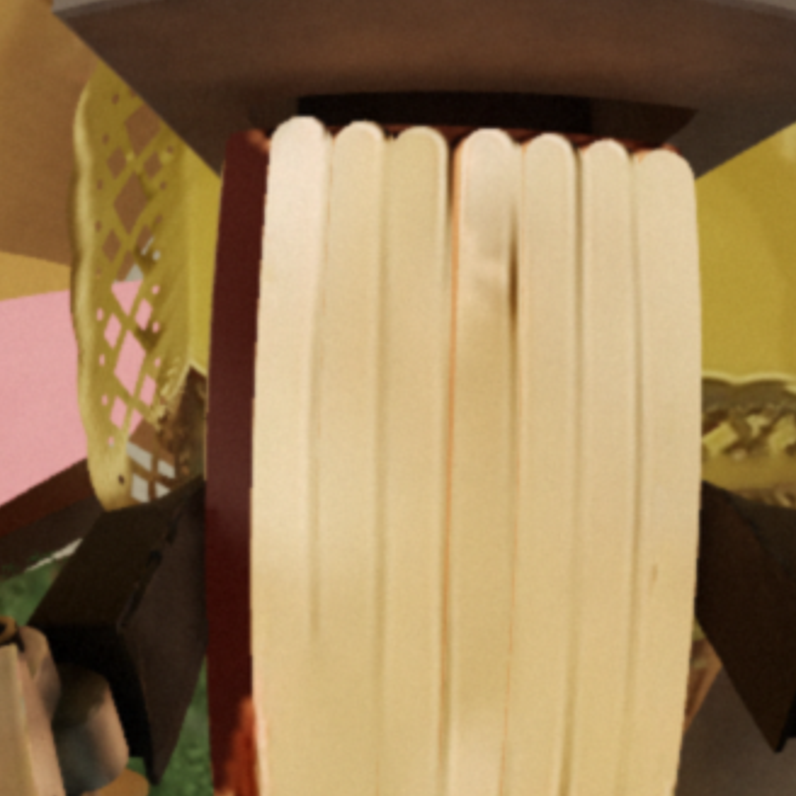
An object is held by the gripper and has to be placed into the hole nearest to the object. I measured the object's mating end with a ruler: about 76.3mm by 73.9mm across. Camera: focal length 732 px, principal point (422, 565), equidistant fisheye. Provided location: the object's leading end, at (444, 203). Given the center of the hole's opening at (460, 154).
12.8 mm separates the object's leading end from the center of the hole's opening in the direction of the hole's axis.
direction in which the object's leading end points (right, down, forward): [0.01, -0.99, -0.11]

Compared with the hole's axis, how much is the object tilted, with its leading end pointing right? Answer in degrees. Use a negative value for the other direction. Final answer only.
+1
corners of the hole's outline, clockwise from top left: (237, 101), (705, 110), (594, 199), (298, 200)
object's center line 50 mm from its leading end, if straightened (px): (450, 449)

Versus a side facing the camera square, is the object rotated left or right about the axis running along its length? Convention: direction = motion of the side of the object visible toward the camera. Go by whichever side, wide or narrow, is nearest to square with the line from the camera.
right

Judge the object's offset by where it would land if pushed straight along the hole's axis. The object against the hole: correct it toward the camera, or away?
away

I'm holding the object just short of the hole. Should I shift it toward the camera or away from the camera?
I should shift it away from the camera.

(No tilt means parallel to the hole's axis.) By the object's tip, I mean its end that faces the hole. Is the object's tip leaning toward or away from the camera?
It's leaning away from the camera.

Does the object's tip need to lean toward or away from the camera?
It needs to lean toward the camera.
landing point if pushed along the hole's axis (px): (443, 144)

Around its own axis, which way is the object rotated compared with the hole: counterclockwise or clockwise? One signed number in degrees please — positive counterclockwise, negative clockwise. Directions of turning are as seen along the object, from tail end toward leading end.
-1

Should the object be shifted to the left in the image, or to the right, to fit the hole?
It should be shifted to the right.
